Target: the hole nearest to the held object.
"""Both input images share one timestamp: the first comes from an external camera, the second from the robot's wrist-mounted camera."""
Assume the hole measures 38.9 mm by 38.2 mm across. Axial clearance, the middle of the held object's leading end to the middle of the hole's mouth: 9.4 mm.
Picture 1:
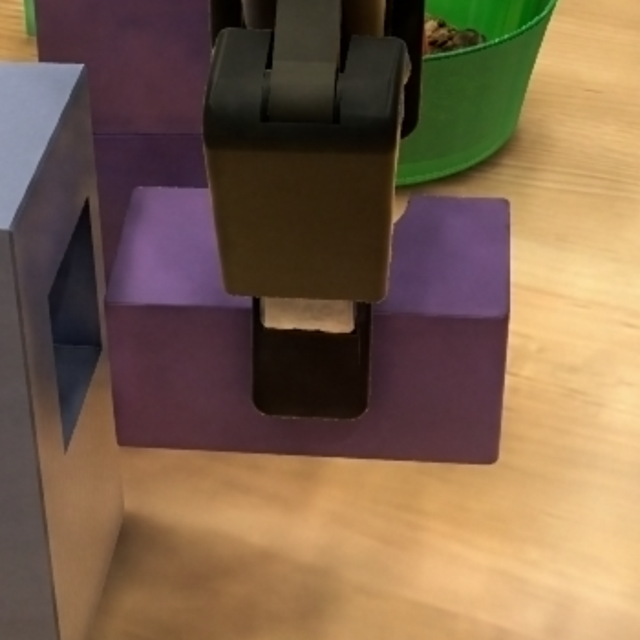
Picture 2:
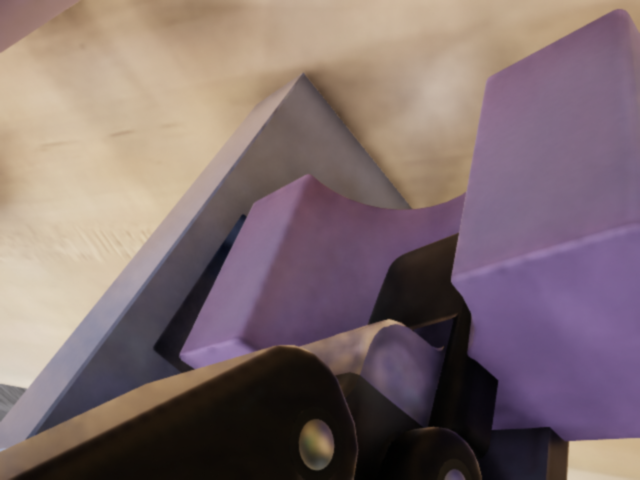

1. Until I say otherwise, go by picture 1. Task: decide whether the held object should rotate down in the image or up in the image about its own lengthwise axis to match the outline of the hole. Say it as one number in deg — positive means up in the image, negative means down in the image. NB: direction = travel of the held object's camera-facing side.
6

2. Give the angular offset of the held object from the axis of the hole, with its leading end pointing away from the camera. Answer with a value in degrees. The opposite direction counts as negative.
-1

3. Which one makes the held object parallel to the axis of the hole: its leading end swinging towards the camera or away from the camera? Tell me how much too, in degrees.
1° away

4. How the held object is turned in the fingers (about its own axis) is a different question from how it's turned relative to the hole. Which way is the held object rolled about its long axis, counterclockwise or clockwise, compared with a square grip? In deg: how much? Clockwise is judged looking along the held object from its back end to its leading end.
6° counterclockwise

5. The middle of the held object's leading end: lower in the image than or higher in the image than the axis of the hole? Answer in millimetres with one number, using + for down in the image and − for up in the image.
-2.1

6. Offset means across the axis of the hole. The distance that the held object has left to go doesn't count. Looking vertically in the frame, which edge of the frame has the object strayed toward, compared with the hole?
The top edge
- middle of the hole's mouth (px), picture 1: (76, 323)
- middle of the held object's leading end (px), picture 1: (123, 315)
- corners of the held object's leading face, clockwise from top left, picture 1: (131, 184), (144, 328), (115, 448), (99, 301)
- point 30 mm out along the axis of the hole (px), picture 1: (223, 331)
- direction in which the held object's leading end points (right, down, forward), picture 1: [-0.99, -0.04, 0.12]
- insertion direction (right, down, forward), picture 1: [-0.99, -0.05, 0.14]
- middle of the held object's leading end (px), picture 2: (283, 324)
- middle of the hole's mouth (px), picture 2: (262, 330)
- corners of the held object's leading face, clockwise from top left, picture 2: (251, 202), (362, 301), (318, 453), (173, 357)
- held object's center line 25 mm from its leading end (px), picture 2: (374, 298)
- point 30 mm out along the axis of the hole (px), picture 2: (364, 303)
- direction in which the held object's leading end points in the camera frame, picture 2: [-0.69, 0.28, 0.67]
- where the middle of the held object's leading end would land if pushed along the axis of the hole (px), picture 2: (255, 331)
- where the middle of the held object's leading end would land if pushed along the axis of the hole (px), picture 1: (77, 313)
